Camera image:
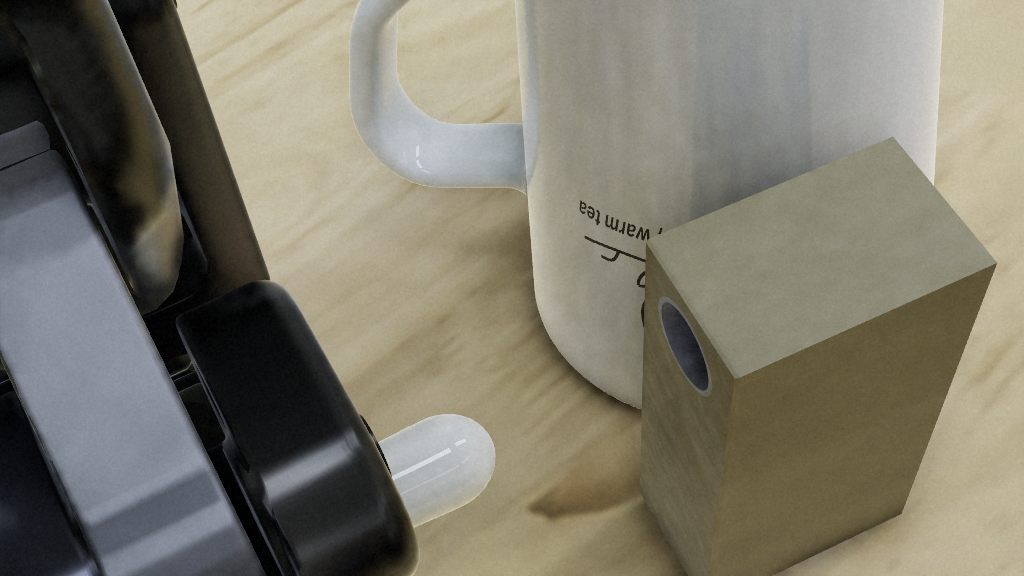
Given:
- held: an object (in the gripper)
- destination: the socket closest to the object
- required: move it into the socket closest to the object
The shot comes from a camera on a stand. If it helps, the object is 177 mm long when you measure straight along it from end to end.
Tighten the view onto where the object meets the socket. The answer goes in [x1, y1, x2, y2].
[380, 136, 820, 576]
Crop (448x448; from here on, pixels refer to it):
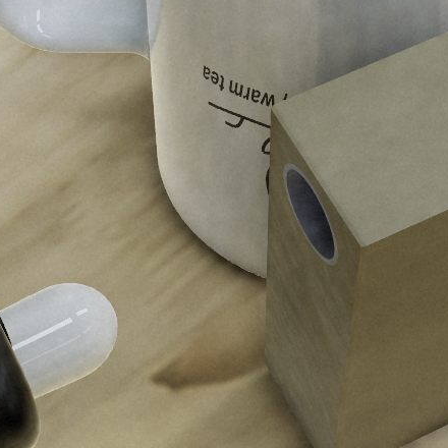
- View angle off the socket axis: 74°
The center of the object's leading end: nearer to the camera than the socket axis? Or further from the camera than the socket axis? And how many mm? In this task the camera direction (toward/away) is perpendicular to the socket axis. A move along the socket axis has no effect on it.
2 mm further
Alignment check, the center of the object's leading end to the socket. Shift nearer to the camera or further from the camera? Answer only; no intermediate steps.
Nearer
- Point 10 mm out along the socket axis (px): (247, 241)
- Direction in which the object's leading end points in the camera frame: [0.89, -0.39, 0.26]
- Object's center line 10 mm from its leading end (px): (48, 339)
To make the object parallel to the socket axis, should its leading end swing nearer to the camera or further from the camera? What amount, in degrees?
4° nearer
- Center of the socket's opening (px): (310, 214)
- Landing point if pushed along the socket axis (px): (309, 223)
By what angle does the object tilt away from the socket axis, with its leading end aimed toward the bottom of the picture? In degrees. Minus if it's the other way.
-1
